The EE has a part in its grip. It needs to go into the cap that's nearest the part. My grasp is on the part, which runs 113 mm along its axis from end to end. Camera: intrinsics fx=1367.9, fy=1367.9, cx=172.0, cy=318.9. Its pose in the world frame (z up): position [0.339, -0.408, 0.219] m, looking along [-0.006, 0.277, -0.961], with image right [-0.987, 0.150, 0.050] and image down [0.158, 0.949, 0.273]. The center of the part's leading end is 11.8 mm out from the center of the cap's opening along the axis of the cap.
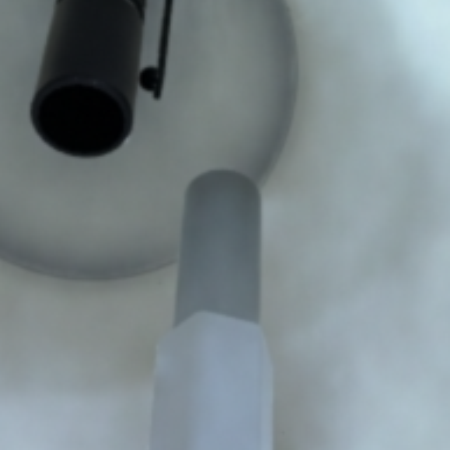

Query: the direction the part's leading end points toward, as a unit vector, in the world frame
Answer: [-0.16, -0.38, -0.91]

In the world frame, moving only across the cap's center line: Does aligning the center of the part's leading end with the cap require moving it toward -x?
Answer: No

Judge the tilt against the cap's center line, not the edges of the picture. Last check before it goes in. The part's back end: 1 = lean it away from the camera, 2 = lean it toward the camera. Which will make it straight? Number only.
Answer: 1

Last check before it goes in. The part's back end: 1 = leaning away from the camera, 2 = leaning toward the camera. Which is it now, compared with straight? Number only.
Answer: 2
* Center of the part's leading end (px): (222, 202)
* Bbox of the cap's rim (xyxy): [38, 84, 124, 152]
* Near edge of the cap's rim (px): (83, 84)
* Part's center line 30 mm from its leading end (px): (214, 377)
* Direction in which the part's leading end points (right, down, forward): [0.05, -0.63, 0.77]
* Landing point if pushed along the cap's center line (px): (226, 135)
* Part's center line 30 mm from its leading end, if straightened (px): (210, 407)
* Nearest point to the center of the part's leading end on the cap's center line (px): (70, 185)
